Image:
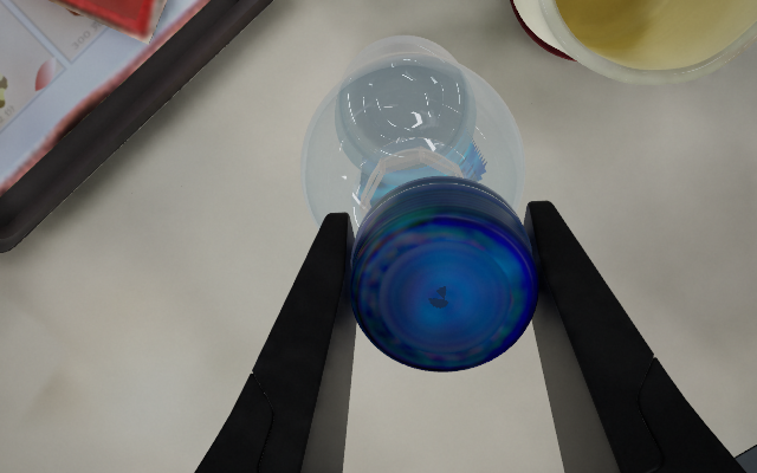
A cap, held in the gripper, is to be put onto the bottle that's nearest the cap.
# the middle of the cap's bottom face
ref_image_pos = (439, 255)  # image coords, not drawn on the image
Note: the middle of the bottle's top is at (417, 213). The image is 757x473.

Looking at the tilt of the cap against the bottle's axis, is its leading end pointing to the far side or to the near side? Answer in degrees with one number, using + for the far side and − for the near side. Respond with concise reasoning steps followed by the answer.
If it were straight, the cap would be seen about 22° from end-on
It's seen about 28° from end-on
Its tail end leans 28 - 22 = 6° to the far side, so its leading end points to the near side
So: -6
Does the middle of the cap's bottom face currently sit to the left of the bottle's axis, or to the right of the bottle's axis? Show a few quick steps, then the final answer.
Leading end at (439, 255), bottle at (417, 213)
Gap along the axis ≈ 34.3 mm
Pushed straight on, it lands at (429, 202)
Its miss has a component of 13.9 px right
Scale that way ≈ 4.22 px/mm
Offset = 13.9 / 4.22 = 3.3 mm
So: Right
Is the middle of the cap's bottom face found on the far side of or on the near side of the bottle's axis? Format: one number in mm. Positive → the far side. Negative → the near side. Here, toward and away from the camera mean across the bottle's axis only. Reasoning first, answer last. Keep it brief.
Leading end at (439, 255), bottle at (417, 213)
Gap along the axis ≈ 34.3 mm
Pushed straight on, it lands at (429, 202)
Its miss has a component of 8.6 px to the near side
Scale that way ≈ 4.01 px/mm
Offset = 8.6 / 4.01 = 2.1 mm
So: -2.1
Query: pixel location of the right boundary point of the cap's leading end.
(526, 243)
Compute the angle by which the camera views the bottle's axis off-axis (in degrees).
18
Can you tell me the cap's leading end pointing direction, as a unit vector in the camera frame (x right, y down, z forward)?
[0.04, -0.44, 0.90]
